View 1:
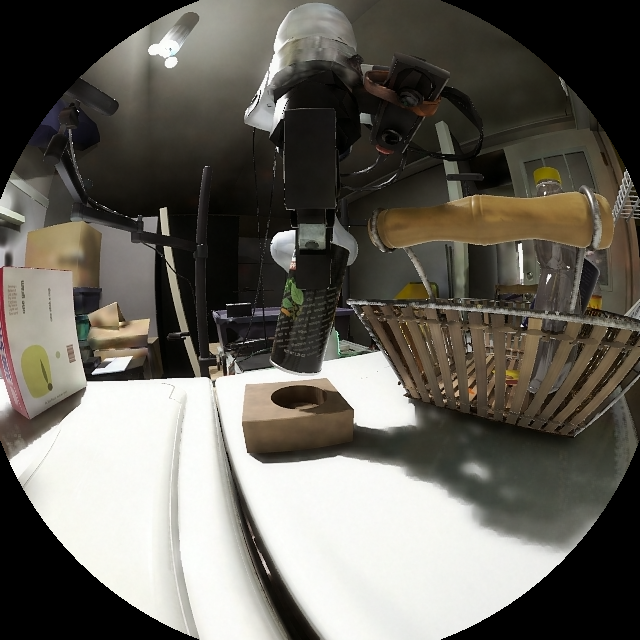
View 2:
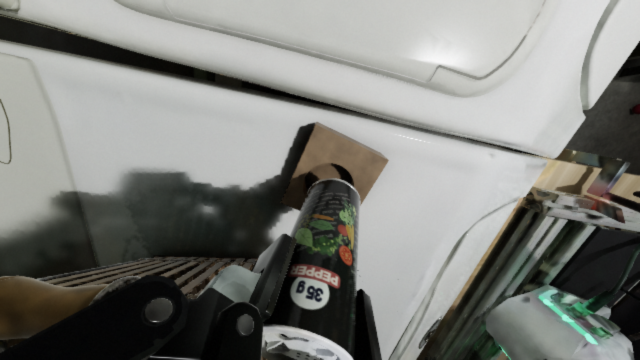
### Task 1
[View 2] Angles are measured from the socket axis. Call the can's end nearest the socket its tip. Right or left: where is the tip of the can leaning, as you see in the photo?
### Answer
right
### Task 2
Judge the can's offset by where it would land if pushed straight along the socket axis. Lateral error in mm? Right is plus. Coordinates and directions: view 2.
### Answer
3.4 mm
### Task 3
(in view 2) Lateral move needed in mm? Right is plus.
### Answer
-3.4 mm
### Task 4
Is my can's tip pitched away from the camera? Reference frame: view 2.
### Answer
No.
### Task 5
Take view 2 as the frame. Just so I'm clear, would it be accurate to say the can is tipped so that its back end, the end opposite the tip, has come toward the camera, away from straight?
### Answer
No
